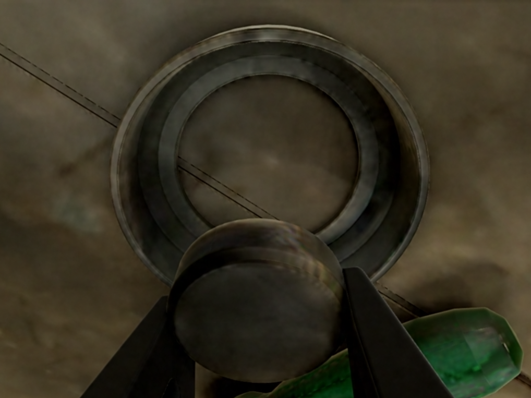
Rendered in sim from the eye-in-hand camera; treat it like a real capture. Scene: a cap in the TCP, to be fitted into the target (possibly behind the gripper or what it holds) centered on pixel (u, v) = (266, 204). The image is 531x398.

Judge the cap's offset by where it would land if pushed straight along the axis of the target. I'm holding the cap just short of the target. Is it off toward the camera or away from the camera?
It's off away from the camera.
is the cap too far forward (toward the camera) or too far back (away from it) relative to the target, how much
too far back, 11.4 mm
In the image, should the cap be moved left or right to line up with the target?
Right
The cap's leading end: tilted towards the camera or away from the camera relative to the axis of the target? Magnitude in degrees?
towards, 1 degree
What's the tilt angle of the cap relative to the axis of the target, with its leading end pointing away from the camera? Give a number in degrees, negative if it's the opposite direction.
-1
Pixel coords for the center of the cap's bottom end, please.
[259, 287]
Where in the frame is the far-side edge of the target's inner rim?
[262, 314]
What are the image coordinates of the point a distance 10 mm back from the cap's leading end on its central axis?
[257, 325]
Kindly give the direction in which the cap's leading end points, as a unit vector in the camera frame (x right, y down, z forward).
[0.05, -0.58, 0.81]
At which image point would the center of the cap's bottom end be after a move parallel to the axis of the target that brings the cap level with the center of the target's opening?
[261, 251]
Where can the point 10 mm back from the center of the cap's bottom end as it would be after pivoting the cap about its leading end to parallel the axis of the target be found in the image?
[258, 324]
